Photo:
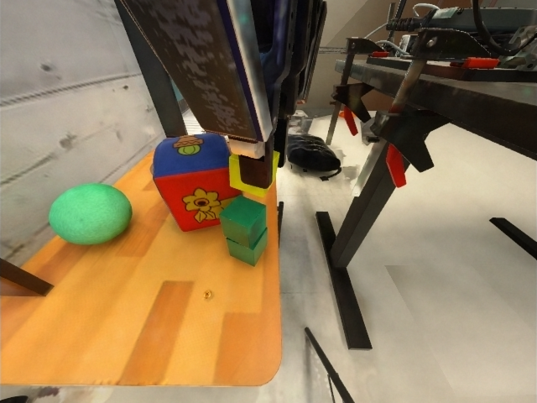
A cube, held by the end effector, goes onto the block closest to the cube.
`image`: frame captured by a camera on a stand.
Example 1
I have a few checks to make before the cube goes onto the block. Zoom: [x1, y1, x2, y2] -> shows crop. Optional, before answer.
[190, 140, 310, 260]
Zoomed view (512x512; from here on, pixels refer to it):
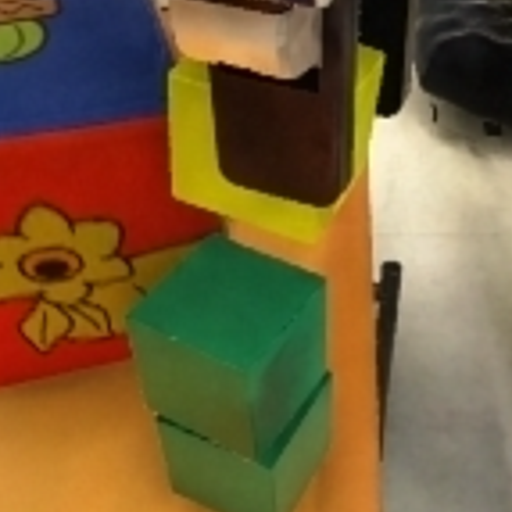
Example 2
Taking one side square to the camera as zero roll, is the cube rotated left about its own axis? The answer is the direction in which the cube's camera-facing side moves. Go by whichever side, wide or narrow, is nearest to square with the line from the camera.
yes
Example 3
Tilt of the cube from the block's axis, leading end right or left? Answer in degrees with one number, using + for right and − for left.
-6.2
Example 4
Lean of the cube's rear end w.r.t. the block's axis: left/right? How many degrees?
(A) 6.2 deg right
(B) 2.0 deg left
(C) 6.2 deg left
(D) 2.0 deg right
A
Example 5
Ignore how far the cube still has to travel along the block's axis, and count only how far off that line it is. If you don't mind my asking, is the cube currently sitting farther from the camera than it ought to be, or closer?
farther
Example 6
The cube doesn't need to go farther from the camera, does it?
No, it doesn't.
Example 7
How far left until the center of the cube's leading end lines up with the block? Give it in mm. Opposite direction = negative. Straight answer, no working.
10.6
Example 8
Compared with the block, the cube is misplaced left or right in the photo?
Right
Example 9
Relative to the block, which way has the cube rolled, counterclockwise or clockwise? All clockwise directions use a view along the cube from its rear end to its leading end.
counterclockwise
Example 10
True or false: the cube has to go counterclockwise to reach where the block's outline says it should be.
False.
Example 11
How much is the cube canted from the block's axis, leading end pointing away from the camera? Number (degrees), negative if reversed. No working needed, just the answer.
2.6
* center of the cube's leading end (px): [273, 181]
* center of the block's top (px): [228, 294]
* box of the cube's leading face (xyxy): [170, 123, 366, 250]
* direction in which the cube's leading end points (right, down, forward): [-0.13, 0.72, 0.68]
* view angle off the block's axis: 46.2 deg
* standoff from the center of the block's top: 17.2 mm
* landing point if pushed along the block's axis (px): [276, 247]
